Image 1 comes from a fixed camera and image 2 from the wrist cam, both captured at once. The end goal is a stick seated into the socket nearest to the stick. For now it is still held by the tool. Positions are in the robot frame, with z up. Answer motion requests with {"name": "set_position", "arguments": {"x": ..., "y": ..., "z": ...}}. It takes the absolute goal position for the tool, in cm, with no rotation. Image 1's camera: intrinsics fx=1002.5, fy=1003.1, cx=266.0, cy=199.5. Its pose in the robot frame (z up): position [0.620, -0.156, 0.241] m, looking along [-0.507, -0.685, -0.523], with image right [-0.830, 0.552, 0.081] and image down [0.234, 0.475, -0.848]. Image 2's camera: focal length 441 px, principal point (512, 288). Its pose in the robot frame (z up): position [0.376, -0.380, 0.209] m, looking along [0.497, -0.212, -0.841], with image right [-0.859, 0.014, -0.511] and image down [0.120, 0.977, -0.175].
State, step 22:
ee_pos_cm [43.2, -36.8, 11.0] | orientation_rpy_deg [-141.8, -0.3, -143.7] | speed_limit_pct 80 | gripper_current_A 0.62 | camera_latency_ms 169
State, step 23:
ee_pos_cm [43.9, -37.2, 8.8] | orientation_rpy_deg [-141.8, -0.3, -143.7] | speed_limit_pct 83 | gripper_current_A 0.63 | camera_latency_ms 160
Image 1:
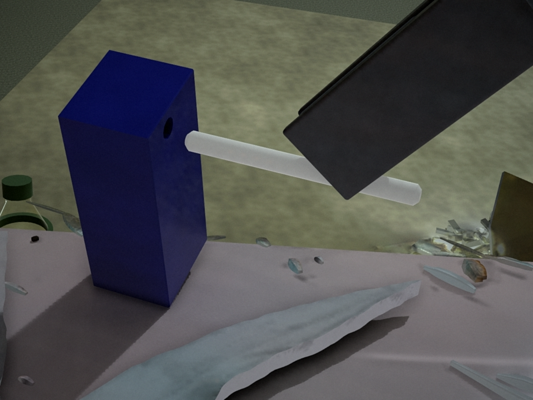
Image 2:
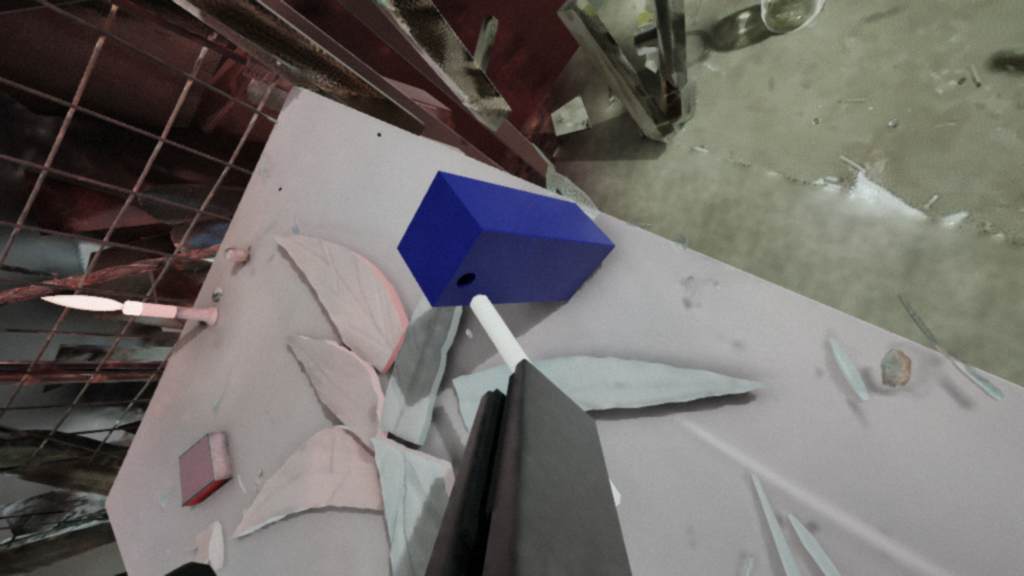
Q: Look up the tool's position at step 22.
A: [43.2, -36.8, 11.0]
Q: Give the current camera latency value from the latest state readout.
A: 160 ms
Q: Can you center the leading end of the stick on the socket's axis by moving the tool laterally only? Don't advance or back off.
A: {"name": "set_position", "arguments": {"x": 43.8, "y": -37.3, "z": 9.0}}
